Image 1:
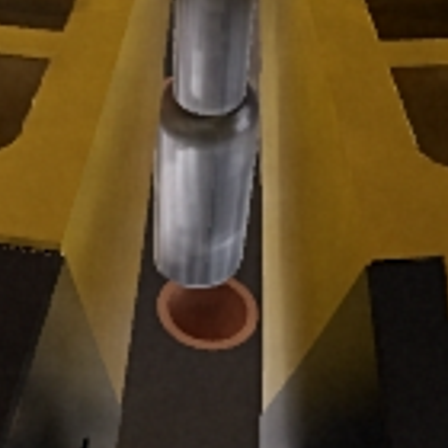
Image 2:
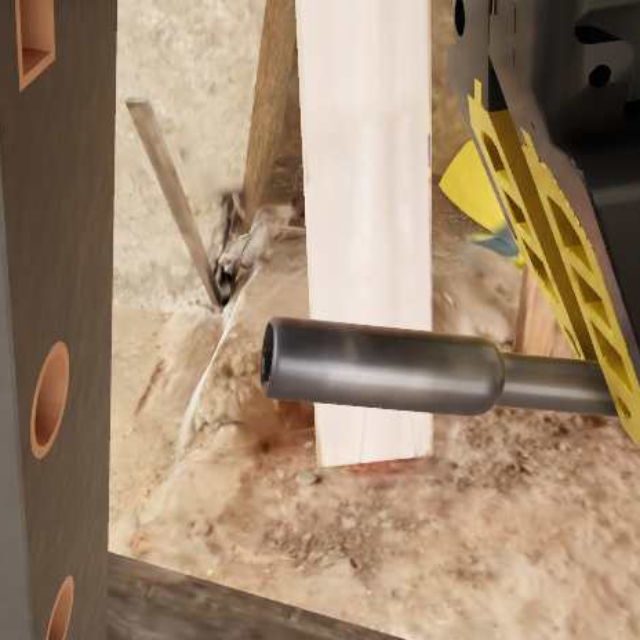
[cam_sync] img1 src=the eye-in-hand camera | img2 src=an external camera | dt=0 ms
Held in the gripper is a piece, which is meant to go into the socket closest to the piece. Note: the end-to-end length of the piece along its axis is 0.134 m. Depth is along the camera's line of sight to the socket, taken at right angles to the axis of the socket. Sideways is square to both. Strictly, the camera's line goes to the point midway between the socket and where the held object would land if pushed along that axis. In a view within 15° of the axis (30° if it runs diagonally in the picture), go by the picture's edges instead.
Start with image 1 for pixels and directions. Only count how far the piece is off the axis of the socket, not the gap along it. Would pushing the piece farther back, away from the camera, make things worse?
No

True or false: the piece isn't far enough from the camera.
True

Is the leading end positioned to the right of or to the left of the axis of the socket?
Left

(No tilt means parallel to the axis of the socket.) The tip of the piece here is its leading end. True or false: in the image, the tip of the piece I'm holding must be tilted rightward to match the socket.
False

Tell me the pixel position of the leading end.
(197, 256)

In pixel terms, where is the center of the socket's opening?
(208, 309)

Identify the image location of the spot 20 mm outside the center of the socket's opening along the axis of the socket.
(235, 260)

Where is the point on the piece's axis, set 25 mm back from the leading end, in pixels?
(201, 161)

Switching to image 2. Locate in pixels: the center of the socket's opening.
(50, 399)

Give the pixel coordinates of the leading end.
(266, 356)

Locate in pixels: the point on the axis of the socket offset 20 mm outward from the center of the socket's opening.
(169, 421)

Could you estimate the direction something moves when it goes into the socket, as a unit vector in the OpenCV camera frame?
[-0.98, -0.17, 0.06]

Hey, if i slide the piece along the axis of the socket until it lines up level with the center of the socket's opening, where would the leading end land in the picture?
(69, 322)

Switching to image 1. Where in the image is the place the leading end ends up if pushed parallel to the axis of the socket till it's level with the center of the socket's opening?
(153, 341)
